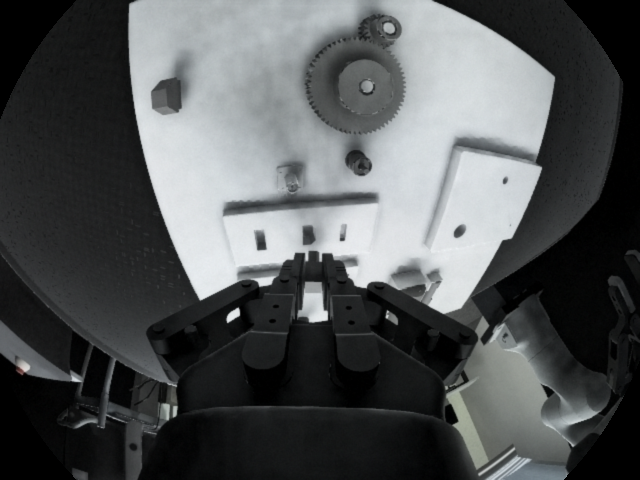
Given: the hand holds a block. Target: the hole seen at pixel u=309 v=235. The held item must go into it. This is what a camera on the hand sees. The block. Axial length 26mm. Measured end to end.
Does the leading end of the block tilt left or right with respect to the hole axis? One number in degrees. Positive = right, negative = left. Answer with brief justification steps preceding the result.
Leading end at (313, 256)
20 mm back along its center line: (313, 280)
If it were straight, that would be at (319, 275)
The difference has a component of 6.8 px left
At about 1.41 px/mm, that's 6.8 / 1.41 = 4.8 mm
Its tail end leans asin(4.8 / 20) = 14° that way, so its leading end points right
=> 14
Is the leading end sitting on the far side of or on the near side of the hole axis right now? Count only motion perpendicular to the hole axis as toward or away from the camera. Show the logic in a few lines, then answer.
Leading end at (313, 256), hole at (309, 235)
Gap along the axis ≈ 11.0 mm
Pushed straight in, it lands at (311, 247)
Its miss has a component of 12.3 px to the far side
Scale that way ≈ 0.99 px/mm
Offset = 12.3 / 0.99 = 12.4 mm
=> Far side
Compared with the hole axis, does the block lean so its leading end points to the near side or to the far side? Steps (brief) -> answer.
Leading end at (313, 256)
20 mm back along its center line: (313, 280)
If it were straight, that would be at (319, 275)
The difference has a component of 4.8 px to the far side
At about 0.93 px/mm, that's 4.8 / 0.93 = 5.2 mm
Its tail end leans asin(5.2 / 20) = 15° that way, so its leading end points to the near side
=> Near side
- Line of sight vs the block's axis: 60 deg
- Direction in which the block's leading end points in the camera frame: [0.01, -0.83, 0.57]
